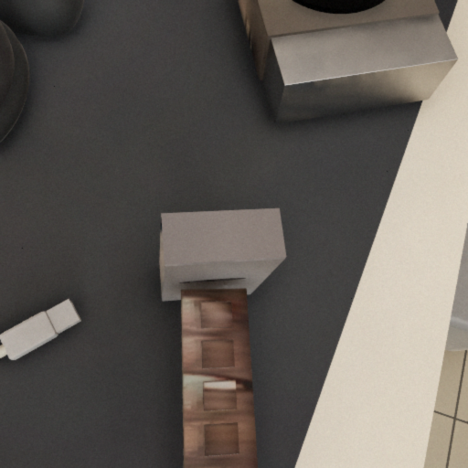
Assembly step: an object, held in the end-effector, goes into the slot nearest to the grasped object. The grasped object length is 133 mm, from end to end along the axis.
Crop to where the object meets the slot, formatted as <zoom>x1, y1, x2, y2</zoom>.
<zoom>100, 208, 360, 468</zoom>
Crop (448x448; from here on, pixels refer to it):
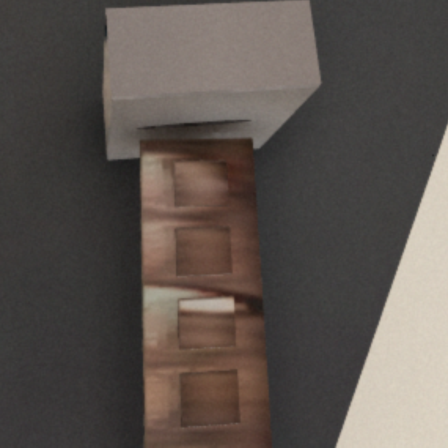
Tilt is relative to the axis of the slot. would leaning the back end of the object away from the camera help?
yes
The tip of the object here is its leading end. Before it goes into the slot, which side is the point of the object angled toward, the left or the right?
It's angled toward the right.
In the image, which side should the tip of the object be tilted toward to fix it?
Left
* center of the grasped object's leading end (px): [196, 139]
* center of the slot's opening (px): [194, 124]
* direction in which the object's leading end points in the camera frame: [-0.05, -0.94, 0.33]
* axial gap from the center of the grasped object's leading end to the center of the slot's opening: 3.8 mm
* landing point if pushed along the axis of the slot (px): [195, 124]
